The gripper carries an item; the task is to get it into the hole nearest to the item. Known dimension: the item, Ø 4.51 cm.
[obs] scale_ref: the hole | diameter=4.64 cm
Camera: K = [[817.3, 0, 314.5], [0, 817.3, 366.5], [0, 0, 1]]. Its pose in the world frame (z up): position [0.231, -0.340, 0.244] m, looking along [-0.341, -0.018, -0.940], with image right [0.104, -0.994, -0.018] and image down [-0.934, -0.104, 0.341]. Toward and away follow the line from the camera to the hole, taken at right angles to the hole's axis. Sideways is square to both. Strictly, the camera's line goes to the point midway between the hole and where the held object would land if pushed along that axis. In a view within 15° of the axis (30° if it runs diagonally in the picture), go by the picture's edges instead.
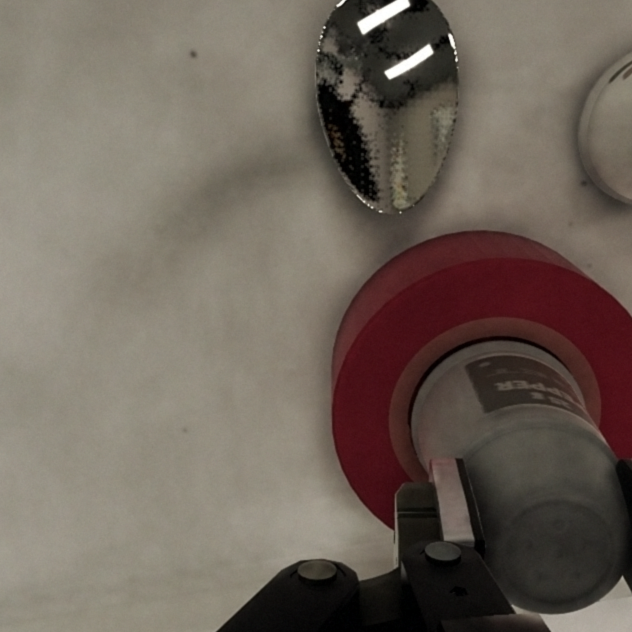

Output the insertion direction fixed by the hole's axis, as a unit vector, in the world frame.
[0.00, 0.00, -1.00]
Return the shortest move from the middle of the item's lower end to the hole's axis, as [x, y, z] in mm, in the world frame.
[-0.2, 0.1, 0.0]
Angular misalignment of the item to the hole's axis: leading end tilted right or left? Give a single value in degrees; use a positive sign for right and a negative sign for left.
0
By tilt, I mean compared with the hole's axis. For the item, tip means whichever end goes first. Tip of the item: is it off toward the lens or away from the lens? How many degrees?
Away from the lens, 6°
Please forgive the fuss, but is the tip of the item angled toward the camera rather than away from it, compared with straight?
No
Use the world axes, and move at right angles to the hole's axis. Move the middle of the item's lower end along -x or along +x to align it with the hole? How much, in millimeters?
-x, 0.2 mm
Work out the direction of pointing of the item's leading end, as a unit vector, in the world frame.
[-0.09, -0.06, -0.99]
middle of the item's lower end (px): [497, 423]
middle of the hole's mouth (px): [494, 418]
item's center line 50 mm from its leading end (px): [532, 500]
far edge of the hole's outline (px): [526, 487]
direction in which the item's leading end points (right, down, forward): [0.07, -0.25, 0.97]
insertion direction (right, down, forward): [0.02, -0.34, 0.94]
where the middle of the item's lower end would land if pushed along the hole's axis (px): [494, 417]
